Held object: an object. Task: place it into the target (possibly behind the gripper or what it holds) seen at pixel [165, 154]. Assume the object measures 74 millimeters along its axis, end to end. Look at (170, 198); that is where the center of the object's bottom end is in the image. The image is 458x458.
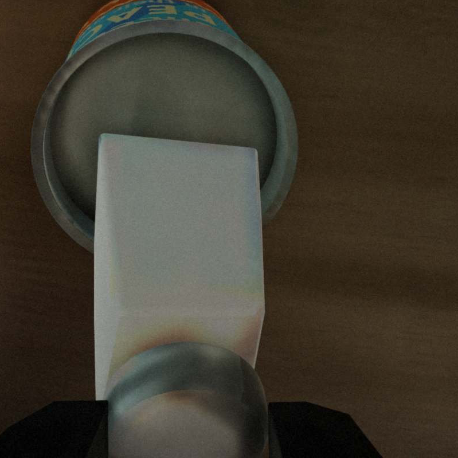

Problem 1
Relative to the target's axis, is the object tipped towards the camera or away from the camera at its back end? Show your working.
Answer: If it were straight, the object would be seen about 24° from end-on
It's seen about 32° from end-on
Its back end leans 32 - 24 = 8° away from the camera, so its leading end points towards the camera
=> Away

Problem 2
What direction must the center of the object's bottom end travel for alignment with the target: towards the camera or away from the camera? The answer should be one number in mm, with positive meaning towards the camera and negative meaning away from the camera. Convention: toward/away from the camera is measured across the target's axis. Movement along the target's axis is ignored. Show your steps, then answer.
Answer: Leading end at (170, 198), target at (165, 154)
Gap along the axis ≈ 6.7 mm
Pushed straight in, it lands at (169, 187)
Its miss has a component of 33.4 px away from the camera
Scale that way ≈ 3.68 px/mm
Offset = 33.4 / 3.68 = 9.1 mm
=> 9.1

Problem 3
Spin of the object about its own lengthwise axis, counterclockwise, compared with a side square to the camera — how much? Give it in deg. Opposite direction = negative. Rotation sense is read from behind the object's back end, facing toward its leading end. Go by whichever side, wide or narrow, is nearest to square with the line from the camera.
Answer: -11

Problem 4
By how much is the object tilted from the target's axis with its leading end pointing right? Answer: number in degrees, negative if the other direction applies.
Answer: 1

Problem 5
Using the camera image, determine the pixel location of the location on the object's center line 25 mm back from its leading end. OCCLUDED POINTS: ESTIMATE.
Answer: (175, 259)

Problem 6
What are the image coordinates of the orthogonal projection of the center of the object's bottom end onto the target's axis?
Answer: (166, 164)

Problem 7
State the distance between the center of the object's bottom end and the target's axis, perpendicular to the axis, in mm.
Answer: 9.1
